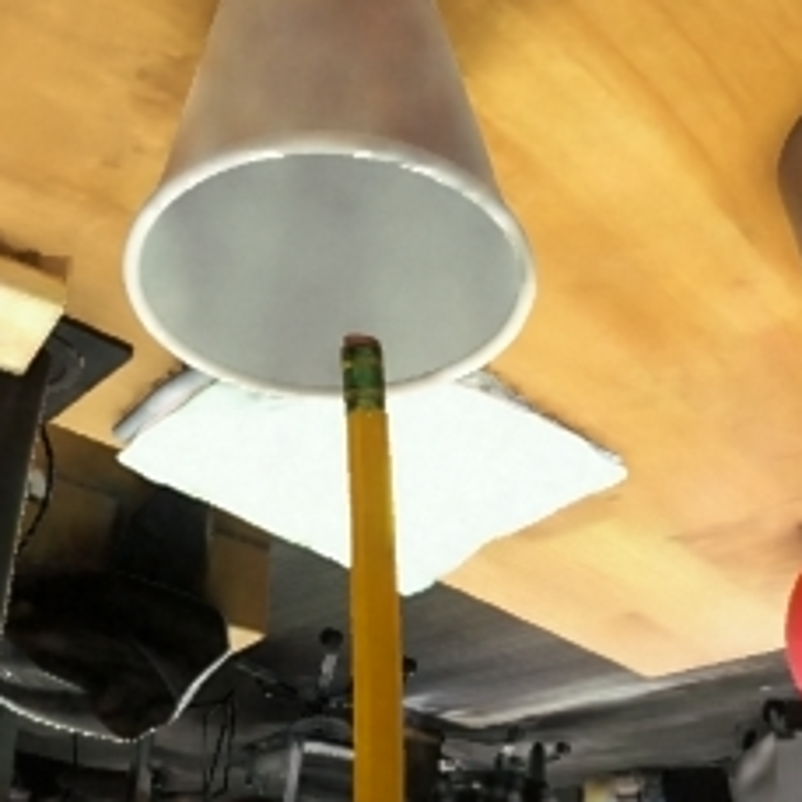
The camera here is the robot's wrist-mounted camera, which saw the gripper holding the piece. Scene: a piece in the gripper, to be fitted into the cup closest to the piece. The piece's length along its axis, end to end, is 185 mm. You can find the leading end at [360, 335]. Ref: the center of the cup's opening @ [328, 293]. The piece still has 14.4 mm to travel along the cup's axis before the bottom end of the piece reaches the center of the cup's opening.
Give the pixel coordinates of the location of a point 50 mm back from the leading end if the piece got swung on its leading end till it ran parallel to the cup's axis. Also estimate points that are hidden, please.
[355, 560]
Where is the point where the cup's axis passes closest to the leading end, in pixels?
[327, 346]
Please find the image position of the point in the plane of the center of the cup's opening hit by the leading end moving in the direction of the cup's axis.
[360, 282]
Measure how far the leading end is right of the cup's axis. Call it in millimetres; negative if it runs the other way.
6.8
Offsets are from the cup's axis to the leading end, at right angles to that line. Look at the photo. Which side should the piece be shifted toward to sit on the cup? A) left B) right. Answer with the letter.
A
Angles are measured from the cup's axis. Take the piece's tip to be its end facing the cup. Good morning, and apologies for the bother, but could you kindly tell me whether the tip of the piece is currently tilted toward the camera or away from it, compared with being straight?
Toward
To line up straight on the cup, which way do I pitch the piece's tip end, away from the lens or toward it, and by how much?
Away from the lens, 6°
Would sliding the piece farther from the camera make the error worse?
No
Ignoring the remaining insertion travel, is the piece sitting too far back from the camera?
No.
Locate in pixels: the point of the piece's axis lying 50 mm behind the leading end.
[373, 569]
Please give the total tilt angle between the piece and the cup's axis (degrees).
7°
